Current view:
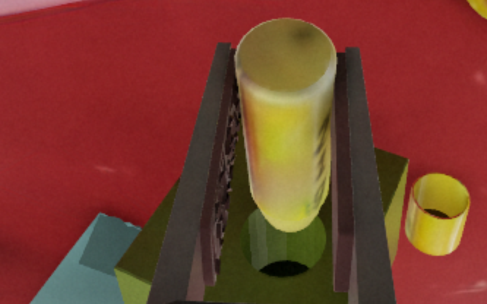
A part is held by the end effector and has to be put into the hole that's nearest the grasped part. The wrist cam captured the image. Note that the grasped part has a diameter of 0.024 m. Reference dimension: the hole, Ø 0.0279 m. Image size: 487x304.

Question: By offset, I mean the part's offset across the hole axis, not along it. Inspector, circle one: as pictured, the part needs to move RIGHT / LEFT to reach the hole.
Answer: Left
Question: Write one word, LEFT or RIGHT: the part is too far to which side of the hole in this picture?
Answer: RIGHT
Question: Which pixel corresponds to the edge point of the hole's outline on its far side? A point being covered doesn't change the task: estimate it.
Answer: (282, 200)
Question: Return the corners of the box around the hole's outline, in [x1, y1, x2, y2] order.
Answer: [240, 200, 326, 277]
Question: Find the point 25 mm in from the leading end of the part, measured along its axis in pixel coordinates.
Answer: (289, 169)
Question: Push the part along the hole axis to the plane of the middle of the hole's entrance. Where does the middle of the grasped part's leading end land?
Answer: (290, 224)
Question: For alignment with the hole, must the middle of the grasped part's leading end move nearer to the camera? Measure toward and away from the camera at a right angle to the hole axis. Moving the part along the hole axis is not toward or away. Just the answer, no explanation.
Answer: Yes
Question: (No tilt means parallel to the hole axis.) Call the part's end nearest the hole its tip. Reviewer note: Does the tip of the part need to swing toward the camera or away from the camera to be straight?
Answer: The tip needs to swing 11° toward the camera.
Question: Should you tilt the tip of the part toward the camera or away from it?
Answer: toward
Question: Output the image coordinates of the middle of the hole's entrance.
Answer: (283, 237)
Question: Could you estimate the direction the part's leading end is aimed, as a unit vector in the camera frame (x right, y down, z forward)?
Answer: [0.02, 0.67, 0.74]
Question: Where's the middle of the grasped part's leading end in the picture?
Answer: (290, 206)
